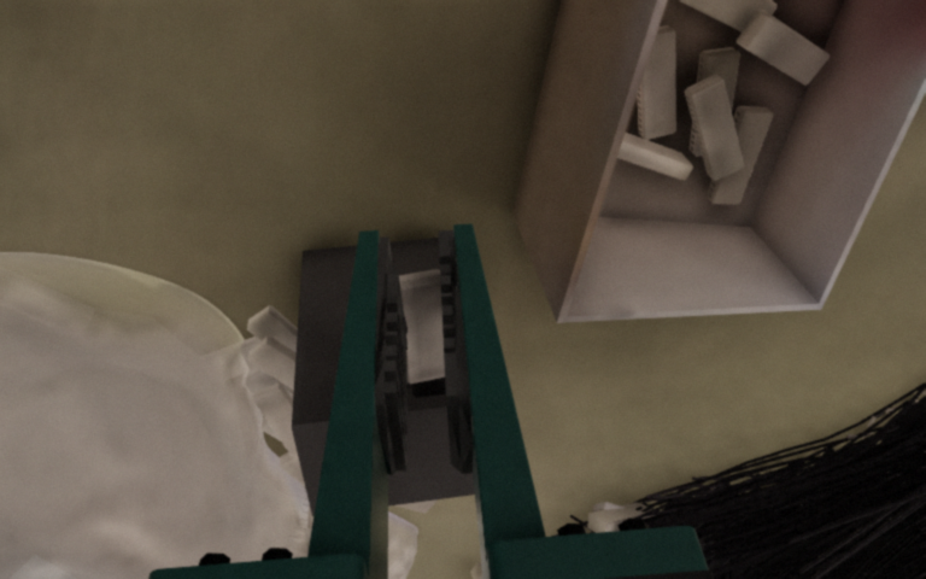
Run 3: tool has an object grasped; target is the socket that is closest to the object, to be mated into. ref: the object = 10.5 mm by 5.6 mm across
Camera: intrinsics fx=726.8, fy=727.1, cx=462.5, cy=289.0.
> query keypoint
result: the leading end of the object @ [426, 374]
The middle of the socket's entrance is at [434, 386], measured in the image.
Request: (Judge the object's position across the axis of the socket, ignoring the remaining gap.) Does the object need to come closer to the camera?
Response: Yes.

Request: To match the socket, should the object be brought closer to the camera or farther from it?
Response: Closer

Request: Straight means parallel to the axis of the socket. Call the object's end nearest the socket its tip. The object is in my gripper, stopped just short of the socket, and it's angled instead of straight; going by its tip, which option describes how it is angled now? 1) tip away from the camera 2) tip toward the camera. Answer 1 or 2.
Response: 1

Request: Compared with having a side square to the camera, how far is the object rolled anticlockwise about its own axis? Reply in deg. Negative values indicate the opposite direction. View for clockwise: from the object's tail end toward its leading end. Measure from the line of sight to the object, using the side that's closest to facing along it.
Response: 10

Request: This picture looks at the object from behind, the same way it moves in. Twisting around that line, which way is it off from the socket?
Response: Counterclockwise.

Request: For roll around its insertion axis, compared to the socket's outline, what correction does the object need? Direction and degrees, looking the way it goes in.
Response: Clockwise 7°

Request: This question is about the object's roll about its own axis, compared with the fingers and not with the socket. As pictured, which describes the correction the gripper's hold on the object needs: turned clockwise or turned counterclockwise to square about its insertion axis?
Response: It needs to be turned clockwise.

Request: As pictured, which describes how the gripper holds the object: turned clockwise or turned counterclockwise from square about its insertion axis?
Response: It's held turned counterclockwise from square.

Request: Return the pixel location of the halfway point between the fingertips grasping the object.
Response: [420, 273]

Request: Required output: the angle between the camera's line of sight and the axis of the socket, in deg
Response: 46°

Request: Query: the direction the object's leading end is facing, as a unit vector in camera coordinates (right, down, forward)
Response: [0.01, 0.75, 0.66]

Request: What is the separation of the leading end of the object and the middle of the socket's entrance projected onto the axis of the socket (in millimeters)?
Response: 1 mm

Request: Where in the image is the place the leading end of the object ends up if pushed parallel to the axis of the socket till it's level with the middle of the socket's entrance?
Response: [426, 378]

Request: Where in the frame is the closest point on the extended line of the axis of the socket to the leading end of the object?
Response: [434, 382]

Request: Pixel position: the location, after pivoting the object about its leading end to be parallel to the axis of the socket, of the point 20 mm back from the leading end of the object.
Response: [421, 312]
